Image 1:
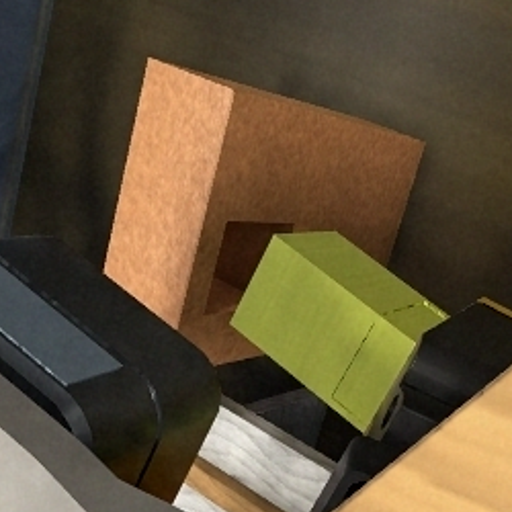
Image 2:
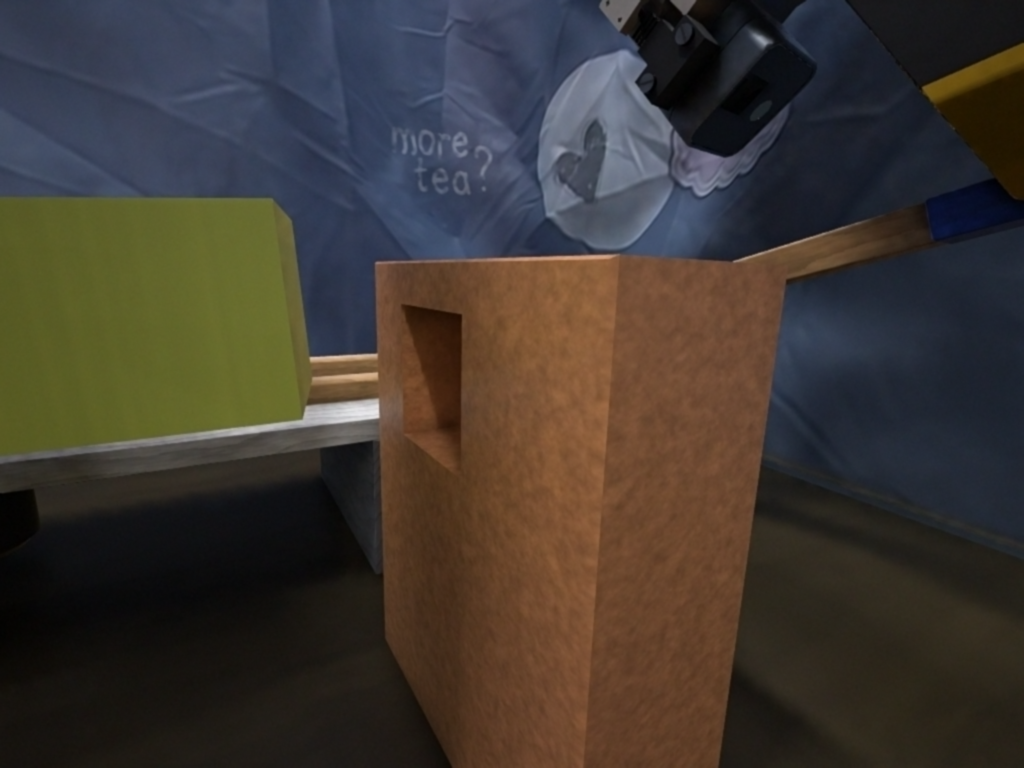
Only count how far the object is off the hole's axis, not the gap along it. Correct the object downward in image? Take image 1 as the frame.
Yes
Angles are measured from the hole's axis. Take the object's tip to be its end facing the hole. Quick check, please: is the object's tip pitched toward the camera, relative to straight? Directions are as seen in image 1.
Yes
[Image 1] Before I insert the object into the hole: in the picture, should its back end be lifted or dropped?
Lifted
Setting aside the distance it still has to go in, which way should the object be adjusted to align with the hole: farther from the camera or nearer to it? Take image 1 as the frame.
Farther
